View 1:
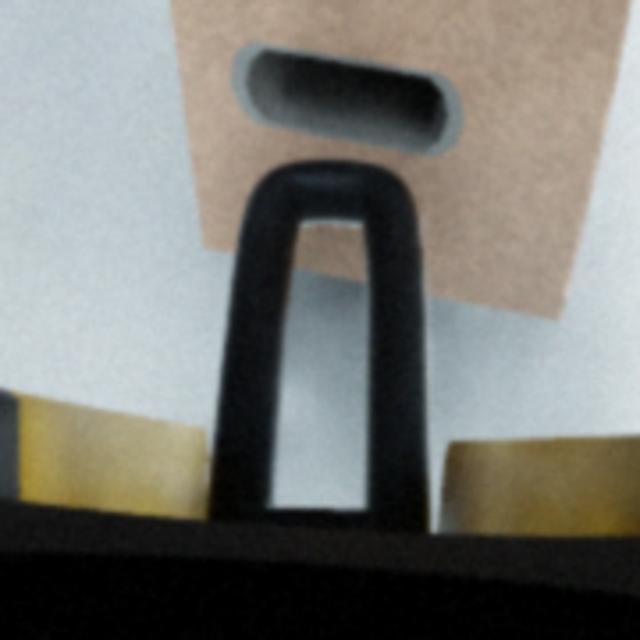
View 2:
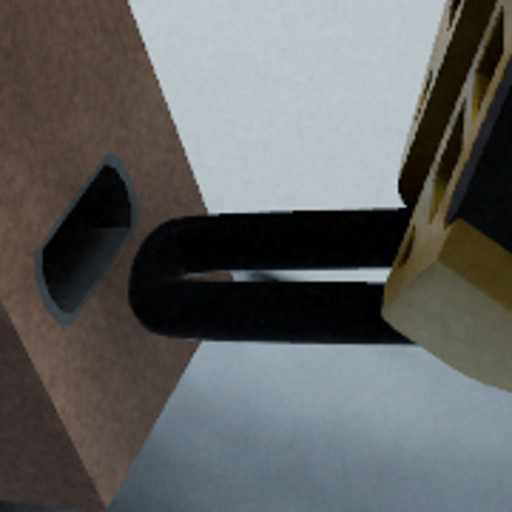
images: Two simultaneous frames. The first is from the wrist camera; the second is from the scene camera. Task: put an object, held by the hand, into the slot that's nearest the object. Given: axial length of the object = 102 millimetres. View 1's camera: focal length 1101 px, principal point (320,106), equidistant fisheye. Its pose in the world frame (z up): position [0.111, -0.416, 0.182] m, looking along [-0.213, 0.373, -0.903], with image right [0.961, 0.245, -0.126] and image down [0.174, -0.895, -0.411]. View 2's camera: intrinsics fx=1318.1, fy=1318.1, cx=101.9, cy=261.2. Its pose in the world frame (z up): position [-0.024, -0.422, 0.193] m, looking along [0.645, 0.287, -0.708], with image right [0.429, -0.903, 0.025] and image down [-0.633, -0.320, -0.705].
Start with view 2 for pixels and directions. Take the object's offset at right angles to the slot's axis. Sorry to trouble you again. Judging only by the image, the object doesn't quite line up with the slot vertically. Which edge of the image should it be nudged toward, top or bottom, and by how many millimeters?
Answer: Top, 5.0 mm

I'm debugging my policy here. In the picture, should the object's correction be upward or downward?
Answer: Upward

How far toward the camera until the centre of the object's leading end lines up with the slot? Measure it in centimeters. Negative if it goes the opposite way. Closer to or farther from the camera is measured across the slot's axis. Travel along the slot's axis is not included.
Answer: +0.38

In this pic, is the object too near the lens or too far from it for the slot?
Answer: Too far

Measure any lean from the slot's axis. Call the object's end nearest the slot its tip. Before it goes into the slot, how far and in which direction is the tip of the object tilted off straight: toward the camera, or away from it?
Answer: 16° toward the camera
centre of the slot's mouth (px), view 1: (345,100)
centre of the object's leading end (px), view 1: (333,167)
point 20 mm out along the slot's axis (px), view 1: (290,235)
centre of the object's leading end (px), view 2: (131,276)
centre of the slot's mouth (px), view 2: (89,237)
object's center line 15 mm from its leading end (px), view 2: (245,276)
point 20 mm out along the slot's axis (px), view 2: (226,237)
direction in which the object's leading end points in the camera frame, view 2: [-0.96, 0.01, 0.29]
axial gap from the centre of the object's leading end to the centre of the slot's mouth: 0.42 cm
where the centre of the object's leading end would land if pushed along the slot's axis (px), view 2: (105,276)
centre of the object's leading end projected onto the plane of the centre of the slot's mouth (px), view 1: (343,141)

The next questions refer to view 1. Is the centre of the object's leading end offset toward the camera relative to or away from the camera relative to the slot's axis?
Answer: away
